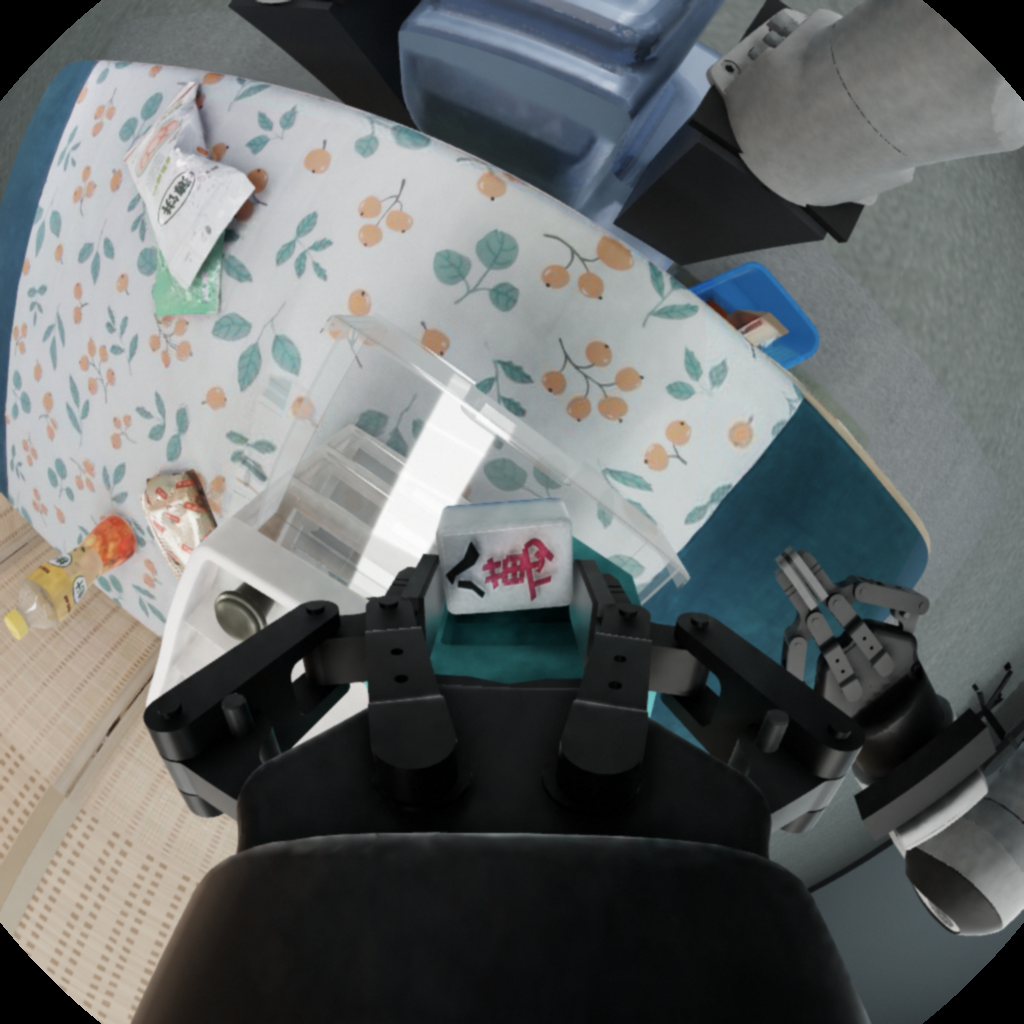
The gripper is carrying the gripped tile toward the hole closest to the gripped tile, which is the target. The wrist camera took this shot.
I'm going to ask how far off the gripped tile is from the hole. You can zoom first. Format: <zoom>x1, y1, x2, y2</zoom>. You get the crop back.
<zoom>380, 470, 660, 750</zoom>
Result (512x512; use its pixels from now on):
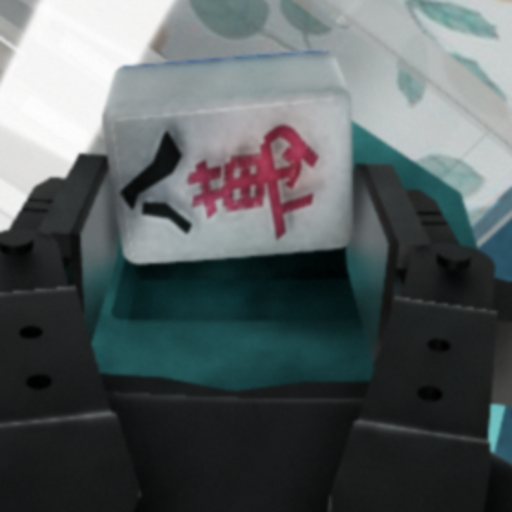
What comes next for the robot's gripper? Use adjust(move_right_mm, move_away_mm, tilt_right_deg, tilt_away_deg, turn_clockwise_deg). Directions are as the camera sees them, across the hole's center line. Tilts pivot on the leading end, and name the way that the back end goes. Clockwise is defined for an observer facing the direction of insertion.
adjust(-0.1, -4.8, 1, -4, 5)
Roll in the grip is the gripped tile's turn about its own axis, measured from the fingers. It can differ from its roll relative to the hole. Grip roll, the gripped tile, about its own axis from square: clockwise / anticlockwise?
Anticlockwise
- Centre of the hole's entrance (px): (239, 276)
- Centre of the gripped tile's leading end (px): (237, 230)
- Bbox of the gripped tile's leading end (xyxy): [125, 195, 352, 268]
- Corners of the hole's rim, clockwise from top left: (131, 237), (357, 234), (366, 318), (109, 319)
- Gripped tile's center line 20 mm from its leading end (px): (229, 141)
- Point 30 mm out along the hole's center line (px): (230, 147)
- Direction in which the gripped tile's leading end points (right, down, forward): [0.07, 0.92, 0.37]
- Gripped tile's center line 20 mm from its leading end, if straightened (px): (231, 144)
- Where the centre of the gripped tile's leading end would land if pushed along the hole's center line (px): (239, 261)
